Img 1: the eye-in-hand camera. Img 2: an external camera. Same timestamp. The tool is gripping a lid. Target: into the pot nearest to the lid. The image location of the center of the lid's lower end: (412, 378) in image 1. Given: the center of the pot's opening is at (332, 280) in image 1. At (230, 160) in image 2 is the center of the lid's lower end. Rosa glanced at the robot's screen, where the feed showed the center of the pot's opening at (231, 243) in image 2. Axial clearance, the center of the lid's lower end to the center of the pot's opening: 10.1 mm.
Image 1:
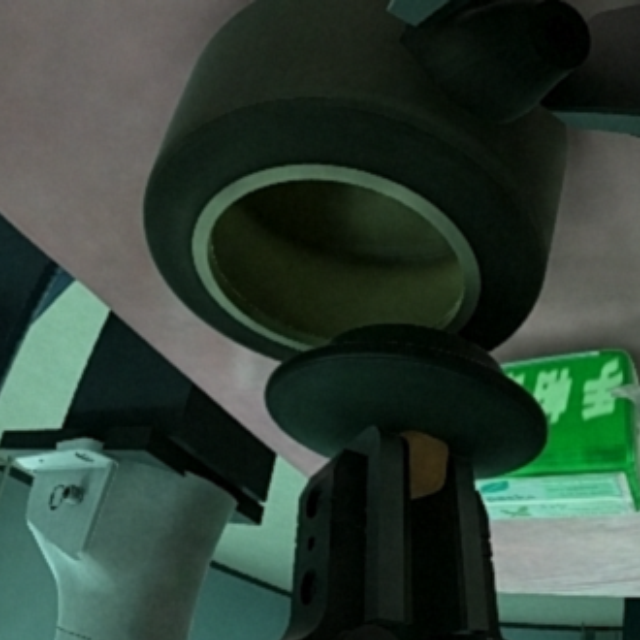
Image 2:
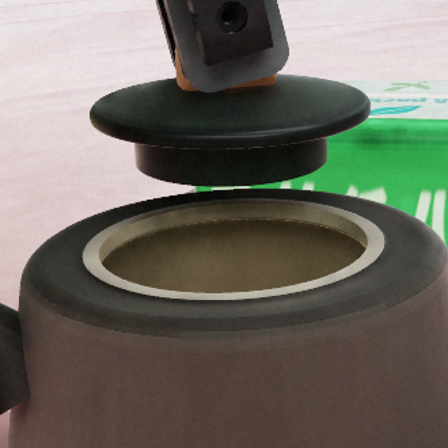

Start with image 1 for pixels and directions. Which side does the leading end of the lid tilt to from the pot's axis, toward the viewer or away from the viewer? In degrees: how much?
toward, 2 deg
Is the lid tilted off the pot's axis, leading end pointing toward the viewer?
yes
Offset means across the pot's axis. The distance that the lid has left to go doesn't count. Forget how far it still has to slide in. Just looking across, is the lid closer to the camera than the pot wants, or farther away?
farther away
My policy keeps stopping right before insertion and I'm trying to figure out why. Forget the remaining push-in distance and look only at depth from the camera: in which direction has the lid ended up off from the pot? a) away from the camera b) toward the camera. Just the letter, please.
a
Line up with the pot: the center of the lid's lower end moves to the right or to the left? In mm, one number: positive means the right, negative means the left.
-20.7
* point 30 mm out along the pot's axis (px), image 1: (300, 408)
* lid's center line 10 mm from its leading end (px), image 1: (405, 418)
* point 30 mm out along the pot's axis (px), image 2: (222, 98)
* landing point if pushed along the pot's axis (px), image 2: (233, 204)
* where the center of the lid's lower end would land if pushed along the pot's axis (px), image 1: (417, 341)
